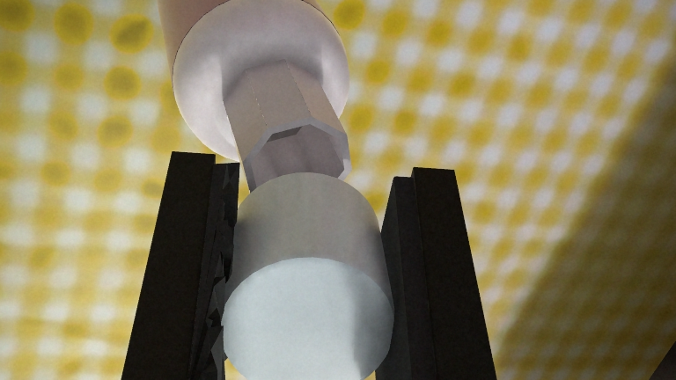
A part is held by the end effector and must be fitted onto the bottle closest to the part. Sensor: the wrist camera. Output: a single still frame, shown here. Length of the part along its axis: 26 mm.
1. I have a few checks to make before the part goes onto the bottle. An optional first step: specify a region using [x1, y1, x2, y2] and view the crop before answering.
[110, 10, 480, 380]
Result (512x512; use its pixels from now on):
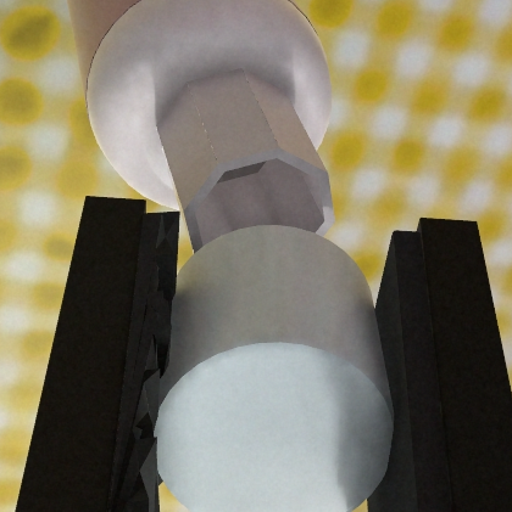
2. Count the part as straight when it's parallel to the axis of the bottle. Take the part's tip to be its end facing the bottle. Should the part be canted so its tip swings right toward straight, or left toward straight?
Left
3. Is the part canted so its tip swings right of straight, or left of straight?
Right
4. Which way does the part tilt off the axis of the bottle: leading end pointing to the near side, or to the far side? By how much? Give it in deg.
12° to the far side
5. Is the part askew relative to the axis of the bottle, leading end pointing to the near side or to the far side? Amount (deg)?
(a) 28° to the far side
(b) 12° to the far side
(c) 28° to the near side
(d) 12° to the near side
b
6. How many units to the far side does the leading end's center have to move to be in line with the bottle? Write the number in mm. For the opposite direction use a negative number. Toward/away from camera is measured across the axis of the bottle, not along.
-5
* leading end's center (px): (270, 316)
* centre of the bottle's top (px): (260, 217)
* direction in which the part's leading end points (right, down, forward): [-0.05, -0.47, 0.88]
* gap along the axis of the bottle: 12 mm
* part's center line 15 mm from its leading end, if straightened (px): (302, 397)
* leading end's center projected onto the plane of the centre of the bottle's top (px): (247, 258)
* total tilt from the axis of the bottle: 16°
